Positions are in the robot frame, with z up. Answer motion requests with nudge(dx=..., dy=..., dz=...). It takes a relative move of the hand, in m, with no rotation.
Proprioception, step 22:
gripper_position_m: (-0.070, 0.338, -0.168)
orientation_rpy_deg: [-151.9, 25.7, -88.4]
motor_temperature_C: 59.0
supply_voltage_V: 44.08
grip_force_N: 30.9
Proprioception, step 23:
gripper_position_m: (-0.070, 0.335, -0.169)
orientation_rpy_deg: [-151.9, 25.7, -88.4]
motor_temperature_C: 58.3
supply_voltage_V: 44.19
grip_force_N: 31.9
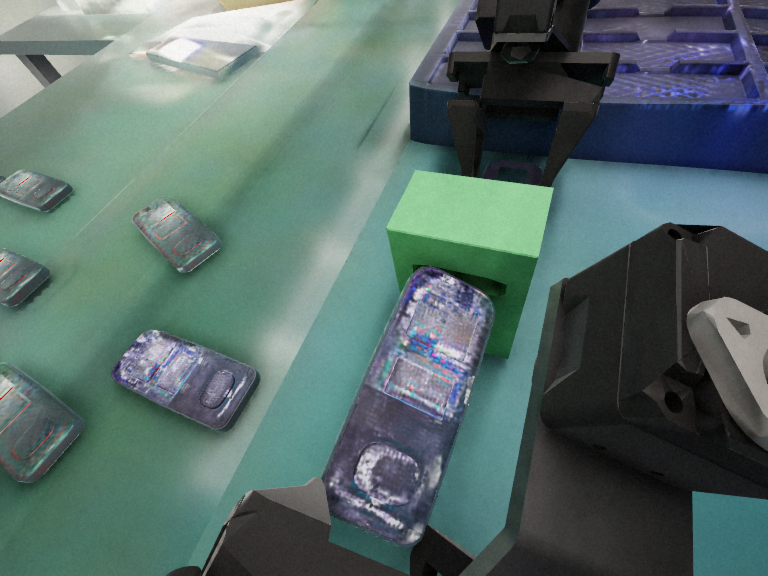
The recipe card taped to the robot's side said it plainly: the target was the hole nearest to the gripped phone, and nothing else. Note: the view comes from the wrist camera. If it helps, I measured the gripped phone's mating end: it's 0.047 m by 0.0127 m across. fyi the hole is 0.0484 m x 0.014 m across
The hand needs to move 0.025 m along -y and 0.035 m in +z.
nudge(dx=0.000, dy=-0.025, dz=0.035)

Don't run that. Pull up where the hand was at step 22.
(-0.070, 0.338, -0.168)

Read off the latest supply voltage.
44.19 V
